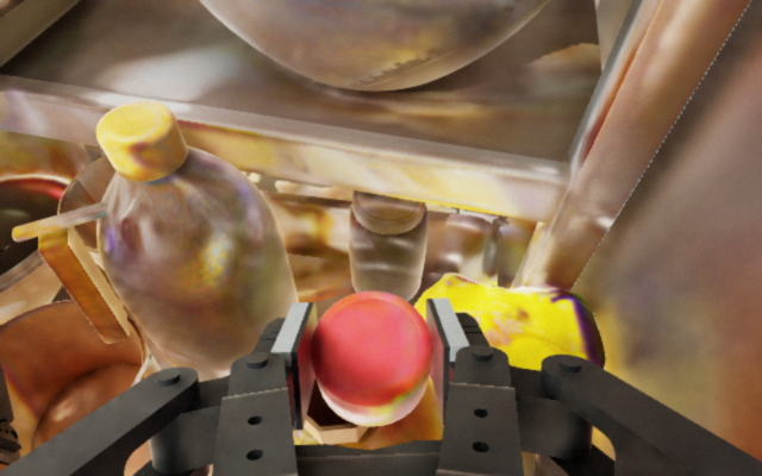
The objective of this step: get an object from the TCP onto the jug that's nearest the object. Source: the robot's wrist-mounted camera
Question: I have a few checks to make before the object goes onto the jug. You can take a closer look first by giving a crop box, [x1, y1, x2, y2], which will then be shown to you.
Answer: [240, 206, 510, 476]
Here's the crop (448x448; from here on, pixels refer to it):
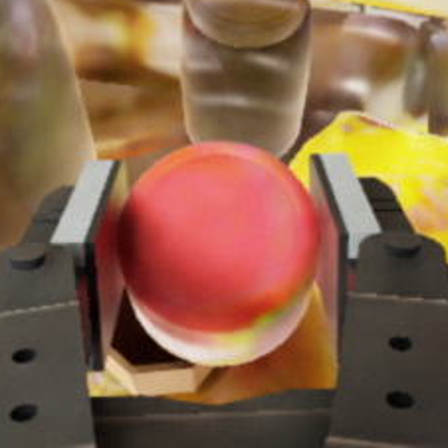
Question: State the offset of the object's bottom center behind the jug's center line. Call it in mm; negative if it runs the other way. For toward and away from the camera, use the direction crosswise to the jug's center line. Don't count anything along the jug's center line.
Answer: 1.3
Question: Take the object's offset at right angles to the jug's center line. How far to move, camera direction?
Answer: 1.3 mm toward the camera.
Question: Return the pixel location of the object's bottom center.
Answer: (220, 272)
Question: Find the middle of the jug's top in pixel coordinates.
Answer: (158, 298)
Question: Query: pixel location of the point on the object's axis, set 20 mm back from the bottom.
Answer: (219, 229)
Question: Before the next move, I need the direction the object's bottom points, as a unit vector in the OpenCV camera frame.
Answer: [0.00, 0.59, 0.80]
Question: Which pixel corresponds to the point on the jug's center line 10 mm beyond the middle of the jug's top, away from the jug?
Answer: (154, 278)
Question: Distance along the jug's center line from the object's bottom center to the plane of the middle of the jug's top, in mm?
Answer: 6.2 mm
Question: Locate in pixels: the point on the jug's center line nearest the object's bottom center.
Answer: (156, 286)
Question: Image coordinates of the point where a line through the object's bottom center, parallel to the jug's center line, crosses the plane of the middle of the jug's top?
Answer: (220, 284)
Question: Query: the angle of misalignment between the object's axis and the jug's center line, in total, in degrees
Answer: 1°
